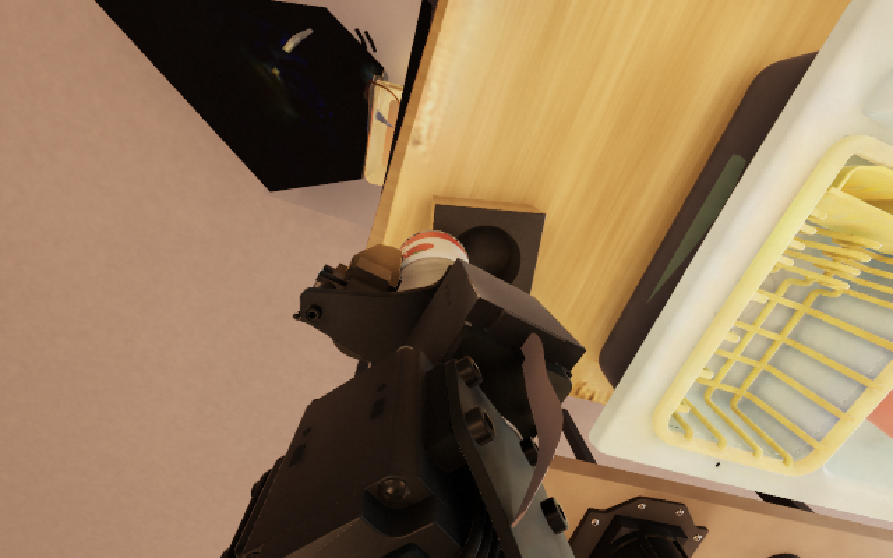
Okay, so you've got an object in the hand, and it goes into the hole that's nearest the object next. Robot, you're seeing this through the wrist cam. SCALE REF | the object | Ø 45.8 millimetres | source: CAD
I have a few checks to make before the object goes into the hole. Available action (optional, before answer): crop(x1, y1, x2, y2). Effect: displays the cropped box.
crop(230, 120, 510, 400)
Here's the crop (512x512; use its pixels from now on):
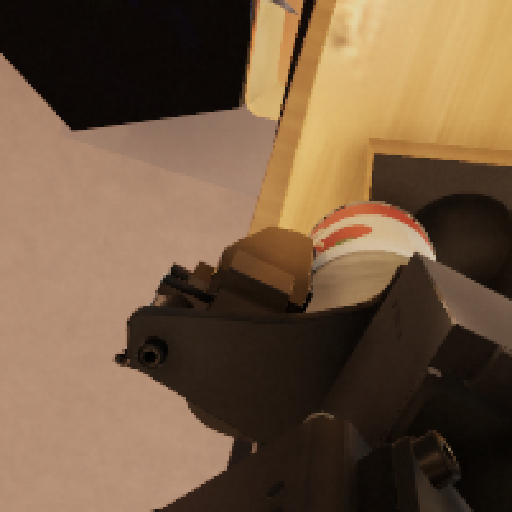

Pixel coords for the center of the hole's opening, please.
[463, 260]

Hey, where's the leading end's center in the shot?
[368, 266]

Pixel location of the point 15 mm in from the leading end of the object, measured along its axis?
[369, 281]

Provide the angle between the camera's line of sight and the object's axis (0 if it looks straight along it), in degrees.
18

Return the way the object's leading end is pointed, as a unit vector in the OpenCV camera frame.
[-0.05, -0.35, 0.94]

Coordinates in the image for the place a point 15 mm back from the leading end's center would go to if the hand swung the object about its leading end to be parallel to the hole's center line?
[370, 281]

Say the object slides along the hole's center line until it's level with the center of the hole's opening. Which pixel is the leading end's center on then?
[368, 264]

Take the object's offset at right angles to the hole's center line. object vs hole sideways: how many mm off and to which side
31.4 mm, left

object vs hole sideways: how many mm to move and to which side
31.4 mm, right
